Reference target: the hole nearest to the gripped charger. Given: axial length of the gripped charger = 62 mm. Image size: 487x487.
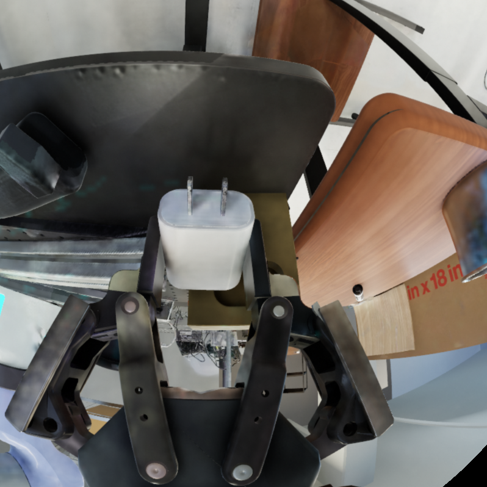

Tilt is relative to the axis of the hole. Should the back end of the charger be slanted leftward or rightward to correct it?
It should be slanted leftward.
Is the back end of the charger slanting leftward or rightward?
It slants rightward.
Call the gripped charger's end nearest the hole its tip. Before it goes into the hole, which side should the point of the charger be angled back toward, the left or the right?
It should be angled back toward the right.
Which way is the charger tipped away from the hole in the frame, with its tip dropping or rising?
dropping
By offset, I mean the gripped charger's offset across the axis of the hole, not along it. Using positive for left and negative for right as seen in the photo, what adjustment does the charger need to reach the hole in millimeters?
-26.2 mm
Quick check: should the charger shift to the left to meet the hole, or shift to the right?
It should shift to the right.
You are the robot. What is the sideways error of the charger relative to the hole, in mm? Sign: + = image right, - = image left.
-26.2 mm
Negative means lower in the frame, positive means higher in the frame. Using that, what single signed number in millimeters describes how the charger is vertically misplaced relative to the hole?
+3.1 mm
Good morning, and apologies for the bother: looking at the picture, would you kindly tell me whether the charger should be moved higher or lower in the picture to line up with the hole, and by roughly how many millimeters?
Lower, by 3.1 mm
